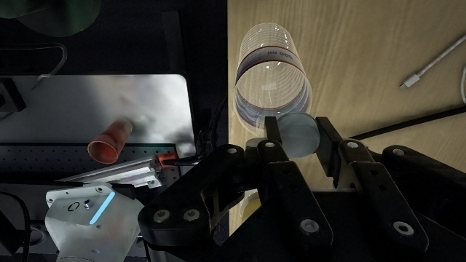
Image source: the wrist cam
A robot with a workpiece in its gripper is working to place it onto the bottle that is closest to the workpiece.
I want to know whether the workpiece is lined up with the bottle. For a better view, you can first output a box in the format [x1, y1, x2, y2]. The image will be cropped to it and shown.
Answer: [260, 70, 370, 180]
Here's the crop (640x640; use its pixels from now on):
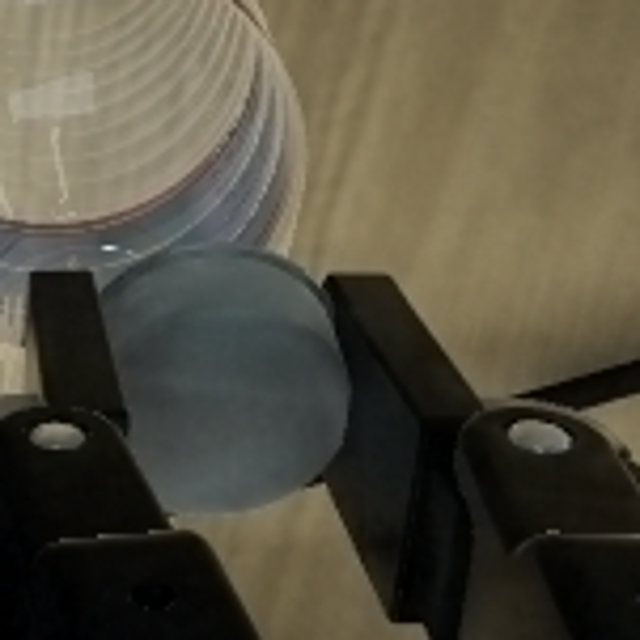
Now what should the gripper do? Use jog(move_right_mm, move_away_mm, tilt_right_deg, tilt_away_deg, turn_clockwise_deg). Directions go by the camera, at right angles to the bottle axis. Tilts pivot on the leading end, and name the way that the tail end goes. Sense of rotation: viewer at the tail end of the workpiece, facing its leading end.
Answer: jog(-12.8, 2.7, -1, 1, 0)
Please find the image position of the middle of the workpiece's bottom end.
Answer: (204, 355)
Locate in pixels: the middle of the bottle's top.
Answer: (90, 378)
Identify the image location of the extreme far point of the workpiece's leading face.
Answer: (217, 458)
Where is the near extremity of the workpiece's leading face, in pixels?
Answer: (189, 242)
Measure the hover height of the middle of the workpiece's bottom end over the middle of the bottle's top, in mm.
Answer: 2
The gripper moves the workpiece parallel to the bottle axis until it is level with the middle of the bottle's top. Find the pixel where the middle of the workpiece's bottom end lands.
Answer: (201, 343)
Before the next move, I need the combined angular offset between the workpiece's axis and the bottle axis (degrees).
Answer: 1.4
